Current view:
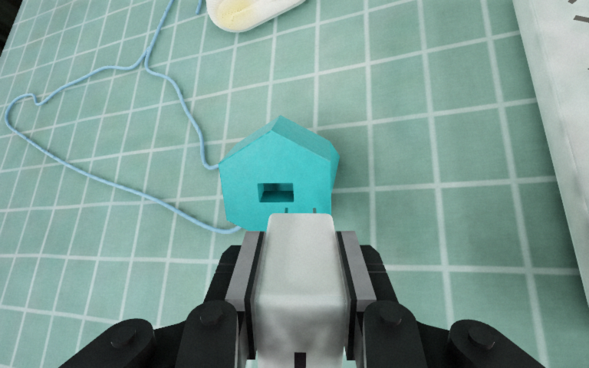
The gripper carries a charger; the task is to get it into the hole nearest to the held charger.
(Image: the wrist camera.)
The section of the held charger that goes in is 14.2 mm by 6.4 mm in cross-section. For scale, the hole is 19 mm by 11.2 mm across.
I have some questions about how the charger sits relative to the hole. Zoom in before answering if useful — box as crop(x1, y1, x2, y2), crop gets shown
crop(220, 160, 370, 310)
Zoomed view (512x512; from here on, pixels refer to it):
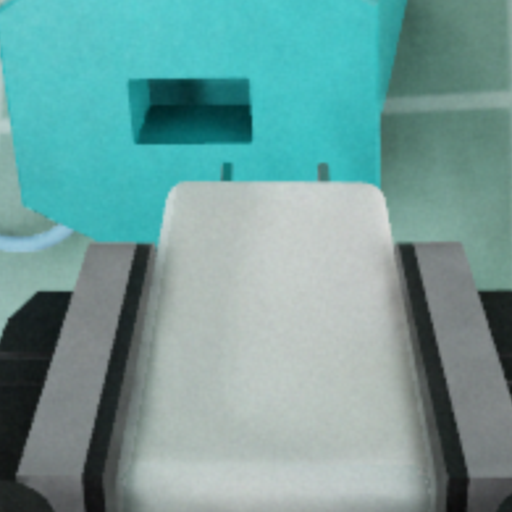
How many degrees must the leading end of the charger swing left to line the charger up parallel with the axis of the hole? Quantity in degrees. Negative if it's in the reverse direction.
-4
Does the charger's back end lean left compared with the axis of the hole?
No
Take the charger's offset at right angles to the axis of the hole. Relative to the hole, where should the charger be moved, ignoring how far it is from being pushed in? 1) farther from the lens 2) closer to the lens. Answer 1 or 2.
1
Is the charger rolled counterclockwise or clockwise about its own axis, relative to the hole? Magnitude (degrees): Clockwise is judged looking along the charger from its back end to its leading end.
Clockwise, 3°
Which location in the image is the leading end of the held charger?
[275, 182]
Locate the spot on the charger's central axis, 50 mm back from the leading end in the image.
[275, 438]
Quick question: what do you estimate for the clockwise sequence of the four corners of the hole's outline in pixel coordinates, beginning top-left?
[126, 79], [249, 77], [253, 143], [133, 144]
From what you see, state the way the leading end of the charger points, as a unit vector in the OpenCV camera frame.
[0.02, -0.39, 0.92]
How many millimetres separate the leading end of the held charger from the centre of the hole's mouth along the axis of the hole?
23.9 mm
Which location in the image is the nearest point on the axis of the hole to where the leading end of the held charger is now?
[166, 184]
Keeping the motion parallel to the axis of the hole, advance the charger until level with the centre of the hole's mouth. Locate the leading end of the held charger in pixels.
[285, 109]
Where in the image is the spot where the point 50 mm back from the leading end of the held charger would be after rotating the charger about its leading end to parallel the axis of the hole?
[238, 435]
